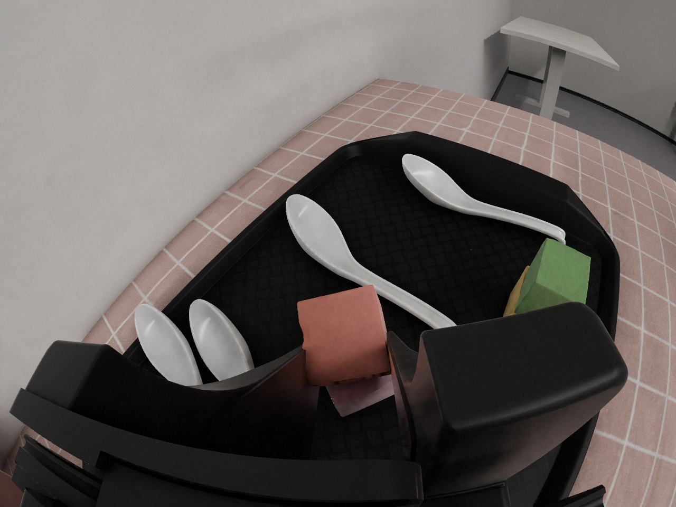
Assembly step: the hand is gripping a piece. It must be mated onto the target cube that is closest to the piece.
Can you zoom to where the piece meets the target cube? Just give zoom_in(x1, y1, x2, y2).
zoom_in(250, 270, 450, 470)
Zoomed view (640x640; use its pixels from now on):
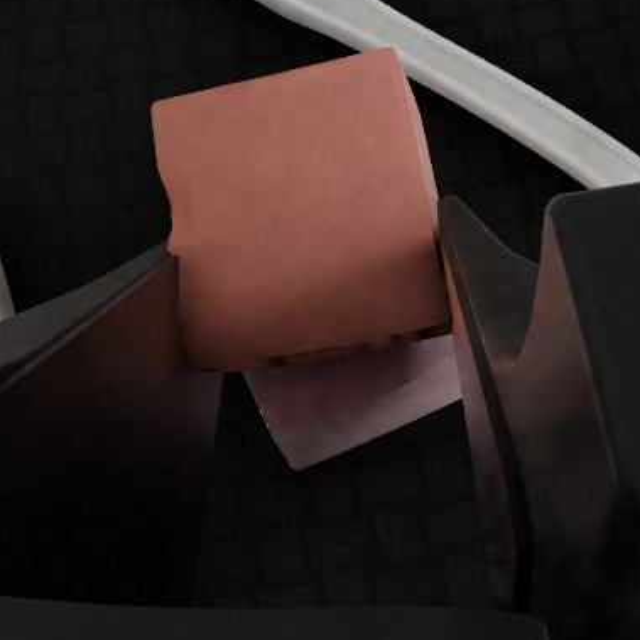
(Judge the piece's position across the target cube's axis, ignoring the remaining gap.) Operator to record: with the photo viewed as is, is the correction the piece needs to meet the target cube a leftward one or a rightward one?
Leftward
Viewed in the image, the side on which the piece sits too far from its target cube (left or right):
Right
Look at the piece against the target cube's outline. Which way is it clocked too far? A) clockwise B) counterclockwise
A
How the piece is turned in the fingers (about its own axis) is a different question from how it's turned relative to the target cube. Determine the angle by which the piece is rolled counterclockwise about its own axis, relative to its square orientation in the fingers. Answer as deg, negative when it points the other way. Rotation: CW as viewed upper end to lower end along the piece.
6
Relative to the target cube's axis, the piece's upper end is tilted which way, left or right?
left
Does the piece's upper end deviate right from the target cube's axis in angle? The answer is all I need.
no
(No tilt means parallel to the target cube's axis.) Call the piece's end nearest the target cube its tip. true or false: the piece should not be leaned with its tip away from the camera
true
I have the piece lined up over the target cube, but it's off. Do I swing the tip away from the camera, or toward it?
Toward the camera.
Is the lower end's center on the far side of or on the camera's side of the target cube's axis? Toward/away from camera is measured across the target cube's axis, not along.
far side
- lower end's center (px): [336, 239]
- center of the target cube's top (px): [329, 306]
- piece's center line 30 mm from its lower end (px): [291, 210]
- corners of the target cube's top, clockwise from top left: [192, 259], [383, 176], [478, 351], [270, 445]
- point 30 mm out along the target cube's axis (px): [309, 238]
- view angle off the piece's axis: 13 degrees
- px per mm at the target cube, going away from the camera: 5.9
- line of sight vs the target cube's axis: 18 degrees
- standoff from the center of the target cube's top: 0.67 cm
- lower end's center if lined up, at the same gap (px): [326, 293]
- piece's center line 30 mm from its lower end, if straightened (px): [317, 154]
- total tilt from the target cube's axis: 15 degrees
